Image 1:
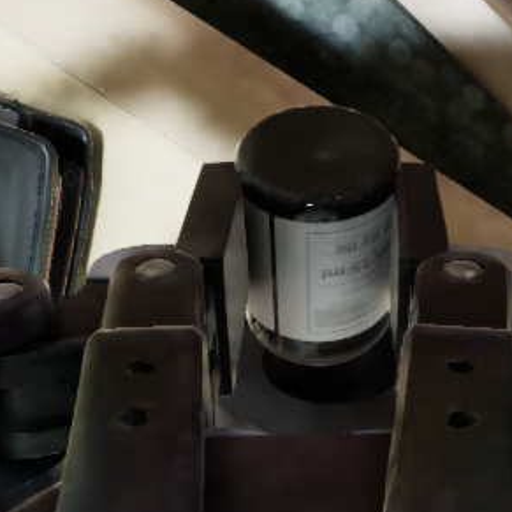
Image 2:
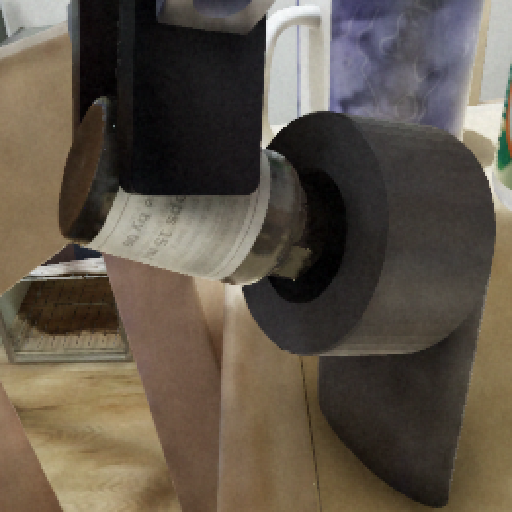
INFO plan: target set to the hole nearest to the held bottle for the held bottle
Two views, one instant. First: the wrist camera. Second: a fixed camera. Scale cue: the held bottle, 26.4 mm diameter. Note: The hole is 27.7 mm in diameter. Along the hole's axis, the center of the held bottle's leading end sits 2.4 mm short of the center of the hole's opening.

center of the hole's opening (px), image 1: (335, 357)
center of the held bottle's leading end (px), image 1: (318, 348)
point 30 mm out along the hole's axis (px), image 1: (327, 216)
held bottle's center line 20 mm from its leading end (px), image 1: (317, 270)
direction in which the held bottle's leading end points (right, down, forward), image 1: [0.01, 0.70, 0.72]
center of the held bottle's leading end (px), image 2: (299, 234)
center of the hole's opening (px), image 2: (299, 235)
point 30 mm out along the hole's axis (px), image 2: (164, 227)
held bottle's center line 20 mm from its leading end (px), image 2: (210, 207)
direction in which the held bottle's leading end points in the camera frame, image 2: [0.92, 0.22, 0.33]
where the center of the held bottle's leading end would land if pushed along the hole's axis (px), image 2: (309, 235)
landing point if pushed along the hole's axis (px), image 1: (319, 358)
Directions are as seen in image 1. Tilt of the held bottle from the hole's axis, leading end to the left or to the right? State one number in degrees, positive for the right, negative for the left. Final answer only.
-2
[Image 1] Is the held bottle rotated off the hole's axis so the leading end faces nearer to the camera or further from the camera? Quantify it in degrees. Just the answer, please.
12° further
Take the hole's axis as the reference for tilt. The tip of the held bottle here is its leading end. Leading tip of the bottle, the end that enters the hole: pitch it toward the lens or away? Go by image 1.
Toward the lens
